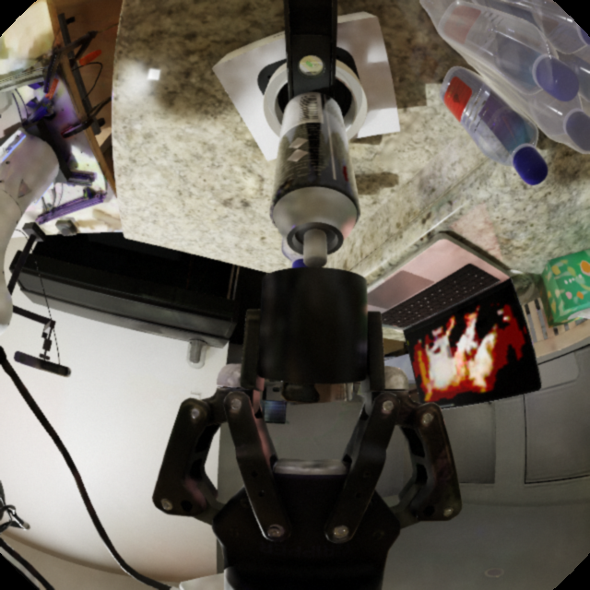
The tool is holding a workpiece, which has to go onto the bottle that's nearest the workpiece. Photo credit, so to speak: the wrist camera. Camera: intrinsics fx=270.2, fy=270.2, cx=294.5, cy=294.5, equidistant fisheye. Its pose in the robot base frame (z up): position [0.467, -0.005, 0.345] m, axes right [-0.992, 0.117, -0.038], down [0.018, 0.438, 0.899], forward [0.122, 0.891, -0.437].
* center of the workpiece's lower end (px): (314, 282)
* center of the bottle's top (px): (315, 263)
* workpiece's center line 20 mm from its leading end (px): (313, 322)
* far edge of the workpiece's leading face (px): (314, 293)
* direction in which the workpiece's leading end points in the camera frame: [0.04, -0.98, 0.20]
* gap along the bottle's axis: 9.0 mm
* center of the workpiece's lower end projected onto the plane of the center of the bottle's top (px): (314, 267)
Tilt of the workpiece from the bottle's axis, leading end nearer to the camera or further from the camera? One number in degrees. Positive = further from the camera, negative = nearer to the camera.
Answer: -14.4
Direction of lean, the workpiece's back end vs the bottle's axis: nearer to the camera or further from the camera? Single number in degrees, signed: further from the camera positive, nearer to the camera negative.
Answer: 14.4
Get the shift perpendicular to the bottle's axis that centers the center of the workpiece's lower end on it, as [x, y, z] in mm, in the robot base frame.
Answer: [-0.4, -3.8, 0.0]
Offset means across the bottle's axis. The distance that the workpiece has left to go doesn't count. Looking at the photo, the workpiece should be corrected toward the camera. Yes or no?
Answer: Yes
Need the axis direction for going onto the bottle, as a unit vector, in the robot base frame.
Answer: [0.00, 0.00, -1.00]
